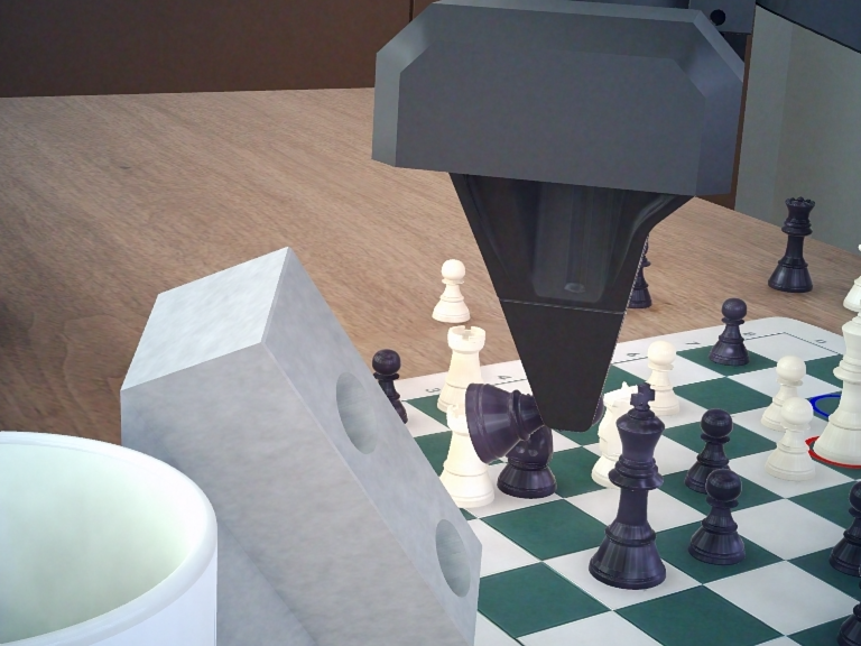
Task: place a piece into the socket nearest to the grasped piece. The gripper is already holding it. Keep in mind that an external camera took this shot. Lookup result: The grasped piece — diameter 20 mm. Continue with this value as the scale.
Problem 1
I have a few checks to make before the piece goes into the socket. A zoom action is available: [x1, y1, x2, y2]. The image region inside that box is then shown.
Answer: [250, 200, 670, 620]
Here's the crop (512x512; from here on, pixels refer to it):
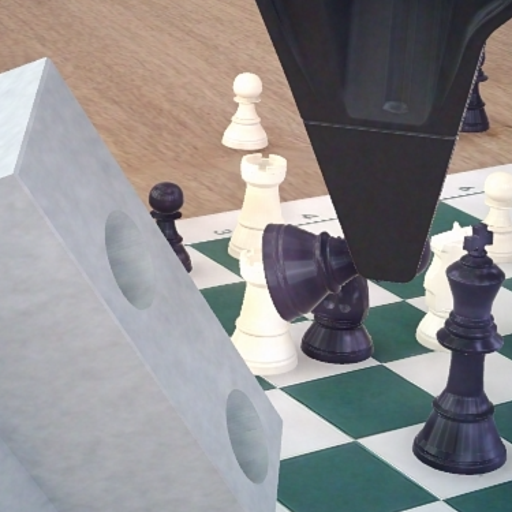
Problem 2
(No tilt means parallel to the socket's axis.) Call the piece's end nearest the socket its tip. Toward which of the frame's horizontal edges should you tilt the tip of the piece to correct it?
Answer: Toward the bottom edge
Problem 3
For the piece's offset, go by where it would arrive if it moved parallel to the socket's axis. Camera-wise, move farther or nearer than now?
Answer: Nearer
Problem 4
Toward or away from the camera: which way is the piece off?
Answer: Away from the camera
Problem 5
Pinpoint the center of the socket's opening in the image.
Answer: (130, 259)
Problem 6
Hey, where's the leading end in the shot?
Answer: (278, 272)
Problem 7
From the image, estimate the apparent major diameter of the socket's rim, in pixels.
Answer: 104 px
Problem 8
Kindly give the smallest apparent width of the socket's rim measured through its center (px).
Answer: 41 px
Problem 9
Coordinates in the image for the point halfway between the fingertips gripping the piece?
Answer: (386, 264)
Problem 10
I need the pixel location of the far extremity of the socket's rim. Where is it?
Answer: (149, 254)
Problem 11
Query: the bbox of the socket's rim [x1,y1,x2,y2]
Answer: [104, 209, 155, 310]
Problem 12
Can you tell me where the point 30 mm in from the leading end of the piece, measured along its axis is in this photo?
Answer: (423, 243)
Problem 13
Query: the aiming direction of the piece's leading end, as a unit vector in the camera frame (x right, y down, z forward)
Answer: [-0.93, 0.21, 0.30]
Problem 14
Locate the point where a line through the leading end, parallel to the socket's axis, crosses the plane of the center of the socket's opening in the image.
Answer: (161, 308)
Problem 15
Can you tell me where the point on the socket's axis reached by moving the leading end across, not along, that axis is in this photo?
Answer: (248, 222)
